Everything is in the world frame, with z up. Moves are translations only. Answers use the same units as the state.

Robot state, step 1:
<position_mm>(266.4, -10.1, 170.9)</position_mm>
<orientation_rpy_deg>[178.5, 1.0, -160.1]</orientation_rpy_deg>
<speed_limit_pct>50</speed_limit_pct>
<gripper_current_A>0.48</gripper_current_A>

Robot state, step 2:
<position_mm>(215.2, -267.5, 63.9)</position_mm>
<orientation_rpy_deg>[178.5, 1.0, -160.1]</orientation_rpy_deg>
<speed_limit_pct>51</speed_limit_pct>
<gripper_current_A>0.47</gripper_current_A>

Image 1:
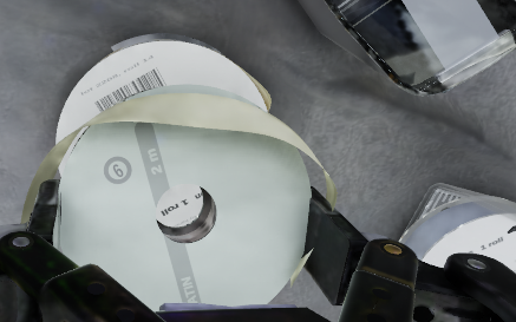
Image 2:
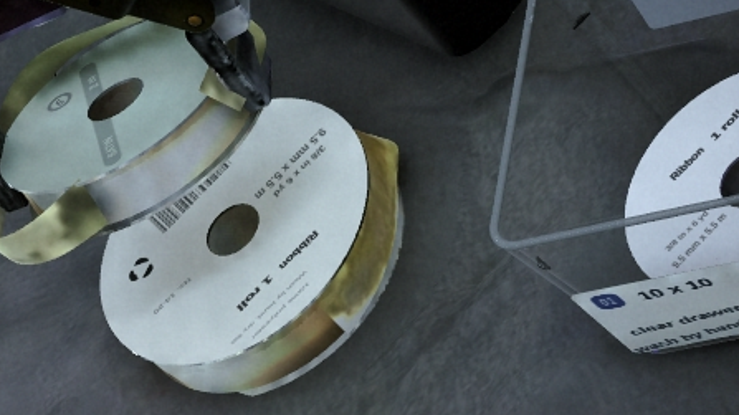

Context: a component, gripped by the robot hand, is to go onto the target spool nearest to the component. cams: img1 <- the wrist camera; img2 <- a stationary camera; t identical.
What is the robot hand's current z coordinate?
63.9 mm

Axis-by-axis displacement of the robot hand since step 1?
(-51.2, -257.4, -107.0)

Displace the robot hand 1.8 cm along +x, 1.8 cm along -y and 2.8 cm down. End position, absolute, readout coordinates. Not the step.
(233.2, -285.5, 35.9)
